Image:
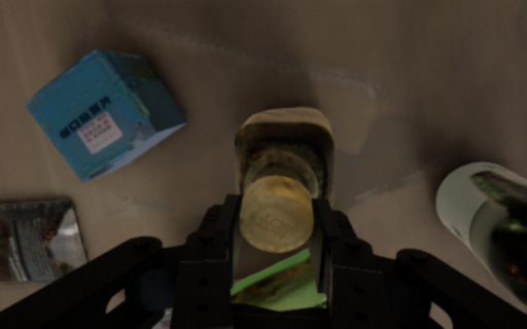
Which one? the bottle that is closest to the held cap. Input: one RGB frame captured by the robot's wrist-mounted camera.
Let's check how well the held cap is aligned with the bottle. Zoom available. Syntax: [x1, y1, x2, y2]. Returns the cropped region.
[230, 140, 340, 250]
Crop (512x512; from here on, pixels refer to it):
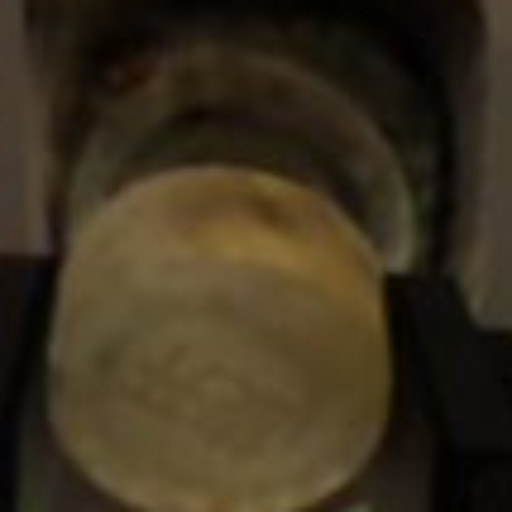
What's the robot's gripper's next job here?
Swing the held cap's back end 9° left and 14° toward the camera, pivoting on its leading end. Then guide it straight on.
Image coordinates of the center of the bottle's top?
[222, 274]
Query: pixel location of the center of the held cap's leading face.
[220, 300]
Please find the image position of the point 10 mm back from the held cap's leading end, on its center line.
[222, 365]
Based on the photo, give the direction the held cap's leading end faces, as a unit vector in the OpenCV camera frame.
[0.01, -0.47, 0.88]
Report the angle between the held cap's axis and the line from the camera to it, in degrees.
34°
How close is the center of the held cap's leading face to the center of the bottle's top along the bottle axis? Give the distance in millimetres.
6.6 mm
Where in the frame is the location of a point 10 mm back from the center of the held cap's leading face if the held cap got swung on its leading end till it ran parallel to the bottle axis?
[211, 338]
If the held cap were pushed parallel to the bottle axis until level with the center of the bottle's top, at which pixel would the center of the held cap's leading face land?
[225, 278]
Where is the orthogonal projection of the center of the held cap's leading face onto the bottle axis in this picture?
[217, 296]
